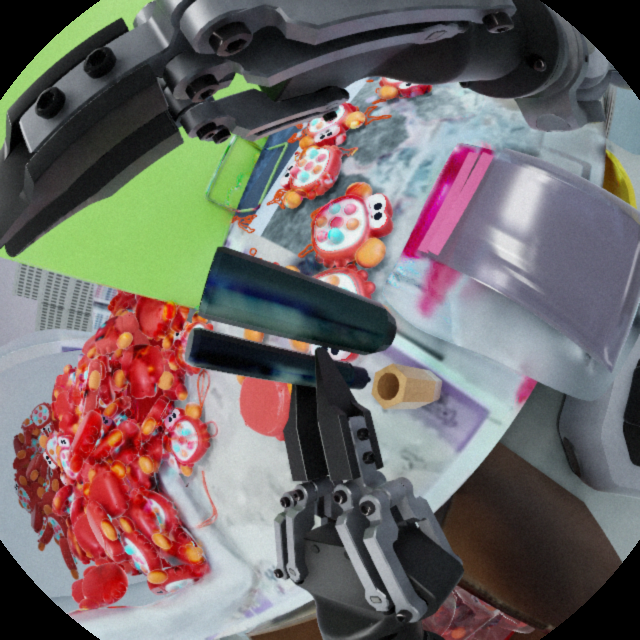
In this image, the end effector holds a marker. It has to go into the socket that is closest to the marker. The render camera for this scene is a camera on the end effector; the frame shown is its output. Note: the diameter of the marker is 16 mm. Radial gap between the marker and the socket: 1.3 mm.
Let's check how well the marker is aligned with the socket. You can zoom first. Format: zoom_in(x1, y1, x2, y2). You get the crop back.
zoom_in(270, 300, 430, 460)
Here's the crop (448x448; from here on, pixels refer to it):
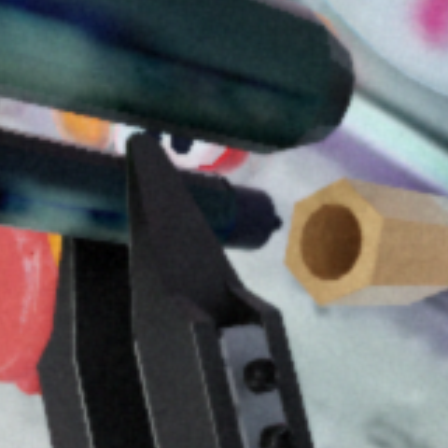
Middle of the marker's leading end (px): [279, 223]
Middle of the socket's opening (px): [330, 241]
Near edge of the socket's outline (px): [362, 245]
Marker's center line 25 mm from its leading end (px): [192, 210]
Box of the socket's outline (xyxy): [300, 203, 361, 280]
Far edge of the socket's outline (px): [300, 238]
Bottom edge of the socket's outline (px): [325, 281]
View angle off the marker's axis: 41 degrees
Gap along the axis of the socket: 23.9 mm
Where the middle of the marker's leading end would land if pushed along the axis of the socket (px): [347, 231]
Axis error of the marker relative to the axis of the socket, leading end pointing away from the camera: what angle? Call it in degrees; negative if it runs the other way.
1
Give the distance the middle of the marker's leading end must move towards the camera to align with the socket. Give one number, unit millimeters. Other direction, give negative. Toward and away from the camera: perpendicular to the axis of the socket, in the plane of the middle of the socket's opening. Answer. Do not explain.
-4.6
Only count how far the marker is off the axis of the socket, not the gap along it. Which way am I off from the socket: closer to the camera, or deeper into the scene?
Closer to the camera.
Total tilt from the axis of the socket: 1 degree
